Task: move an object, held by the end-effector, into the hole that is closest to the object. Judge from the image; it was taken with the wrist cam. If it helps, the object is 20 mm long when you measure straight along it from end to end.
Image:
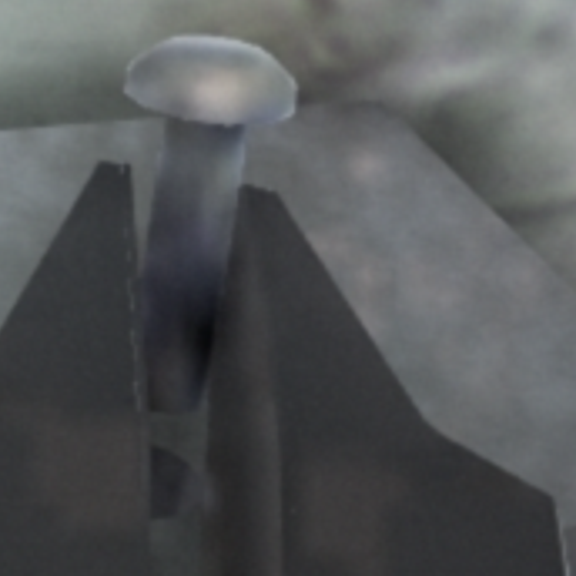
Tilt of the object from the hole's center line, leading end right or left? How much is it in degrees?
Right, 4°
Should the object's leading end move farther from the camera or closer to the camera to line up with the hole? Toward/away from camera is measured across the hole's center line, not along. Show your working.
Leading end at (165, 397), hole at (139, 480)
Gap along the axis ≈ 2.2 mm
Pushed straight in, it lands at (157, 429)
Its miss has a component of 54.1 px farther from the camera
Scale that way ≈ 10.44 px/mm
Offset = 54.1 / 10.44 = 5.2 mm
Final answer: Closer
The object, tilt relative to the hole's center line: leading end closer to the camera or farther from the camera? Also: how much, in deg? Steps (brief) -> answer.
If it were straight, the object would be seen about 57° from end-on
It's seen about 65° from end-on
Its back end leans 65 - 57 = 8° farther from the camera, so its leading end points closer to the camera
Final answer: Closer, 8°
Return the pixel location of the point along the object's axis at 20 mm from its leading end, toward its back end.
(217, 54)
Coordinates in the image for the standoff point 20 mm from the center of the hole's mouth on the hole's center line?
(214, 163)
